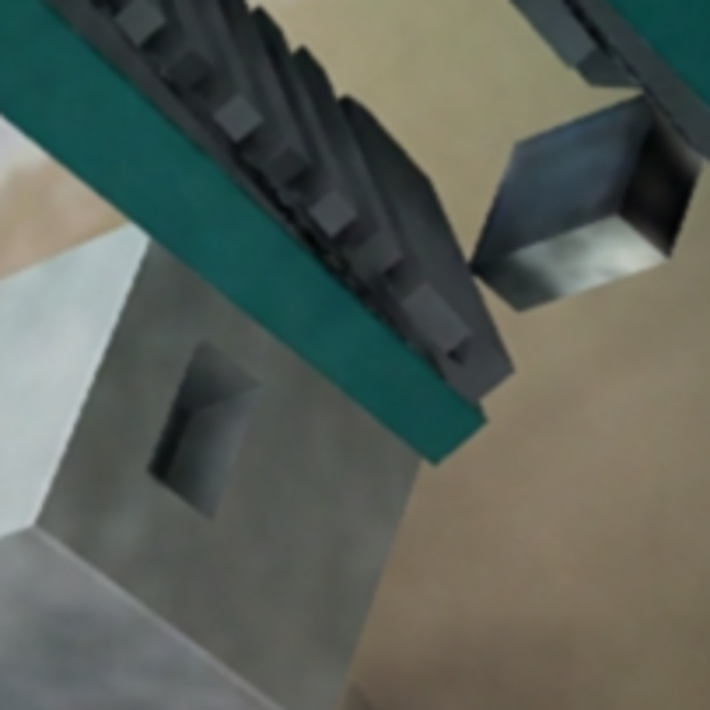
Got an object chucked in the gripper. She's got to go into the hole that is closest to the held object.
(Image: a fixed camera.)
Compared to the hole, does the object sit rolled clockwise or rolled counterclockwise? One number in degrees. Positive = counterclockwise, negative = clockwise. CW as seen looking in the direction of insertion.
-1
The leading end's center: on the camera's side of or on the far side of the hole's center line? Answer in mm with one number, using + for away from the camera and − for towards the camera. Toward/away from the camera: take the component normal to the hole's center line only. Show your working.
Leading end at [516, 227], hole at [205, 427]
Gap along the axis ≈ 35.0 mm
Pushed straight in, it lands at [160, 369]
Its miss has a component of 20.8 px towards the camera
Scale that way ≈ 11.15 px/mm
Offset = 20.8 / 11.15 = 1.9 mm
=> -1.9
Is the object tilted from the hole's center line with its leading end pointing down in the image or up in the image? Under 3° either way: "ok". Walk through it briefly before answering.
Leading end at [516, 227]
10 mm back along its center line: [631, 185]
If it were straight, that would be at [630, 182]
The difference has a component of 3.2 px down in the image
At about 16.82 px/mm, that's 3.2 / 16.82 = 0.2 mm
Its tail end leans asin(0.2 / 10) = 1° that way, so its leading end points up in the image
=> ok
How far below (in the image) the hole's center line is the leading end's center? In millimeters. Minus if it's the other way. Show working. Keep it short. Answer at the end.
Leading end at [516, 227], hole at [205, 427]
Gap along the axis ≈ 35.0 mm
Pushed straight in, it lands at [160, 369]
Its miss has a component of 70.5 px up in the image
Scale that way ≈ 15.01 px/mm
Offset = 70.5 / 15.01 = 4.7 mm
=> -4.7
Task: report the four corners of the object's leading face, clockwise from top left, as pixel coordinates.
[515, 142], [565, 187], [518, 313], [466, 269]
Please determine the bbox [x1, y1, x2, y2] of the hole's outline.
[146, 335, 263, 521]
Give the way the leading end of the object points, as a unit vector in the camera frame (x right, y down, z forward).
[-0.66, 0.23, 0.72]
